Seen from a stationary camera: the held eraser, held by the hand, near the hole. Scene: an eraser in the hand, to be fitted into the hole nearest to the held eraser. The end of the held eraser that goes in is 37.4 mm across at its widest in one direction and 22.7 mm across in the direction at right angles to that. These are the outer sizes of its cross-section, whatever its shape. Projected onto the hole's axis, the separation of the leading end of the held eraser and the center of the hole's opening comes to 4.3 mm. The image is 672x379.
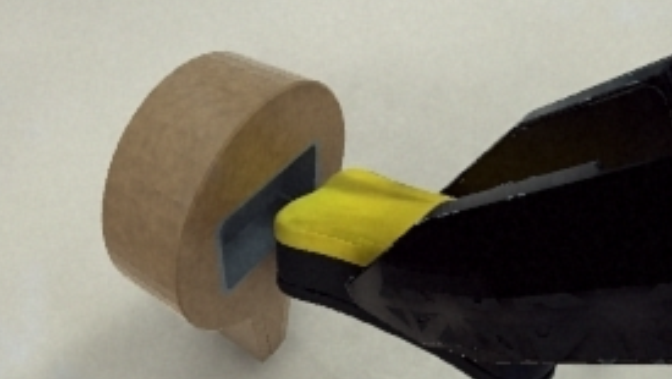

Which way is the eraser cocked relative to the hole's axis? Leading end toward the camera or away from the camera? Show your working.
If it were straight, the eraser would be seen about 67° from end-on
It's seen about 59° from end-on
Its tail end leans 67 - 59 = 8° toward the camera, so its leading end points away from the camera
Answer: Away
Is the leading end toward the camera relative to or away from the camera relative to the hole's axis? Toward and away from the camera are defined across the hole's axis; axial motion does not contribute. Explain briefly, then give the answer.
Leading end at [307, 224], hole at [272, 216]
Gap along the axis ≈ 4.3 mm
Pushed straight in, it lands at [294, 217]
Its miss has a component of 20.2 px away from the camera
Scale that way ≈ 1.6 px/mm
Offset = 20.2 / 1.6 = 12.6 mm
Answer: Away
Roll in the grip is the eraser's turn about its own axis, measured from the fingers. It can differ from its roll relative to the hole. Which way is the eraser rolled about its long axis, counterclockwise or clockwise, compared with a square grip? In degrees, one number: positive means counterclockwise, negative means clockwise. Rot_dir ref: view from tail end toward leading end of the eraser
-3
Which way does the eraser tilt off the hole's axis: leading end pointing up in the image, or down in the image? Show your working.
Leading end at [307, 224]
20 mm back along its center line: [371, 246]
If it were straight, that would be at [371, 256]
The difference has a component of 9.1 px up in the image
At about 3.96 px/mm, that's 9.1 / 3.96 = 2.3 mm
Its tail end leans asin(2.3 / 20) = 7° that way, so its leading end points down in the image
Answer: Down
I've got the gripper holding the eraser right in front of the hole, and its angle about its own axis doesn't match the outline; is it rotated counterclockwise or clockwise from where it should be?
It's rotated 11° clockwise from where it should be.
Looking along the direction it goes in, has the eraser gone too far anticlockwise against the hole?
No
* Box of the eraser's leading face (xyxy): [267, 166, 340, 284]
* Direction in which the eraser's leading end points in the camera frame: [-0.72, -0.33, 0.61]
